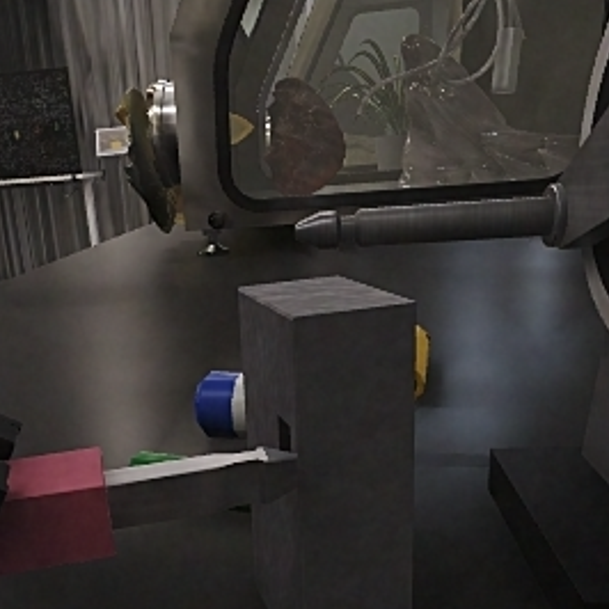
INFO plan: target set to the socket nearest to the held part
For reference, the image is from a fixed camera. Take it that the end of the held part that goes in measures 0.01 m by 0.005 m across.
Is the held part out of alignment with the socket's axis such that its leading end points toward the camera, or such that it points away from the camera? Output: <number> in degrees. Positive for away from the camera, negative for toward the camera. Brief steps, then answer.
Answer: If it were straight, the held part would be seen about 73° from end-on
It's seen about 76° from end-on
Its back end leans 76 - 73 = 3° away from the camera, so its leading end points toward the camera
So: -3

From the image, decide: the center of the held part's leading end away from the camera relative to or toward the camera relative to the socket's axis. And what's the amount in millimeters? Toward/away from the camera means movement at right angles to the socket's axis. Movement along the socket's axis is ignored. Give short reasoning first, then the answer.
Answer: Leading end at (297, 470), socket at (285, 449)
Gap along the axis ≈ 0.5 mm
Pushed straight in, it lands at (300, 469)
Its miss has a component of 11.4 px toward the camera
Scale that way ≈ 1.55 px/mm
Offset = 11.4 / 1.55 = 7.4 mm
So: toward, 7.4 mm

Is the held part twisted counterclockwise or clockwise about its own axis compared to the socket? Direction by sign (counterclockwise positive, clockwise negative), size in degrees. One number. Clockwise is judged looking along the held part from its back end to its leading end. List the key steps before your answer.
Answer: Across its leading end, its midline runs from (297, 486) to (297, 453)
Matched to the socket, that would run from (298, 488) to (296, 451)
So it's rolled about 13° clockwise
So: -13
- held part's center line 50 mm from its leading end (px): (24, 514)
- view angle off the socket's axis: 73 degrees
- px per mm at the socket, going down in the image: 5.1
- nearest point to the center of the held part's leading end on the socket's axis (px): (282, 450)
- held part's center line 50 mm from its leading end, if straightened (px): (23, 516)
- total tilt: 3 degrees
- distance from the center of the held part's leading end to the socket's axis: 8.5 mm
